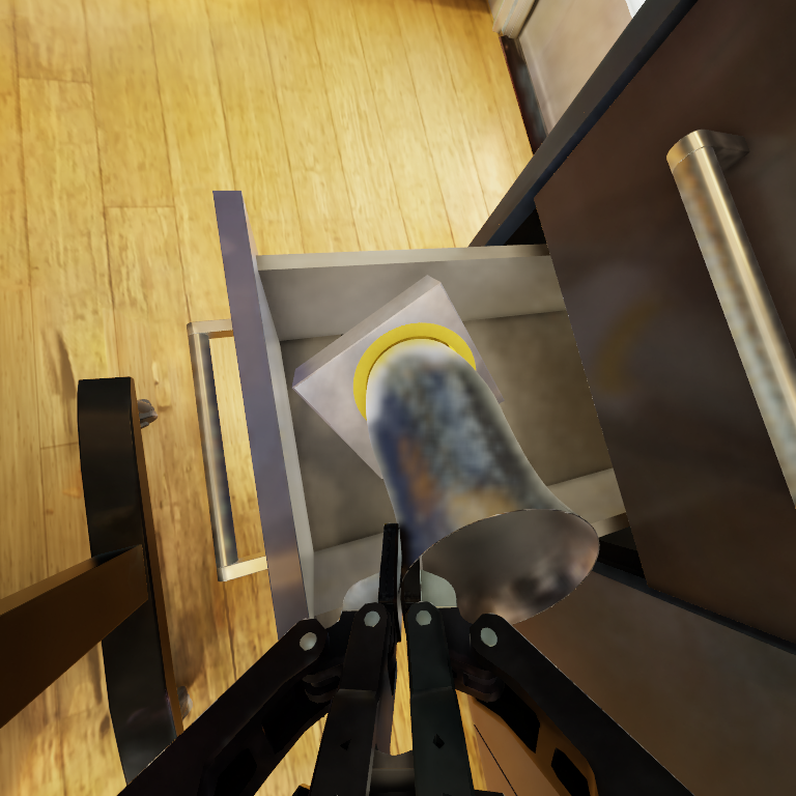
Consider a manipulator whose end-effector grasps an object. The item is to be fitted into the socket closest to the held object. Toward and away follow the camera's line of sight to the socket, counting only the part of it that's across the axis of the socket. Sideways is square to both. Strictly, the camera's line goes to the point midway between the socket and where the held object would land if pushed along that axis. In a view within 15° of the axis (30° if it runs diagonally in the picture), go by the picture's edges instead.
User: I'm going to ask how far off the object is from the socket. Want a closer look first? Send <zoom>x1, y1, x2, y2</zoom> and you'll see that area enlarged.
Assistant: <zoom>280, 170, 730, 620</zoom>
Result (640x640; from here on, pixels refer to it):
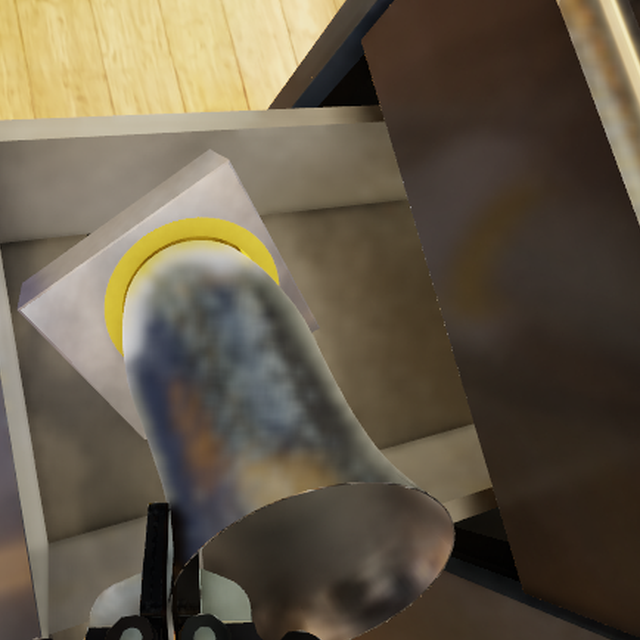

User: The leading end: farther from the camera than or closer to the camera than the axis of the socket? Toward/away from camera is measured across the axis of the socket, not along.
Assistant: closer

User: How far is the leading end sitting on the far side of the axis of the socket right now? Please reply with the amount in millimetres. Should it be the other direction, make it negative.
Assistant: -7.6
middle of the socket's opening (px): (194, 305)
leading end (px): (194, 306)
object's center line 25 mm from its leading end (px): (204, 329)
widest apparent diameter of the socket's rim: 144 px
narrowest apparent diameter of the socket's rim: 124 px
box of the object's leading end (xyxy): [124, 239, 261, 363]
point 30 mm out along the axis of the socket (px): (207, 330)
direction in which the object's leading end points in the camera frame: [-0.15, -0.51, 0.85]
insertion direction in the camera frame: [-0.19, -0.47, 0.86]
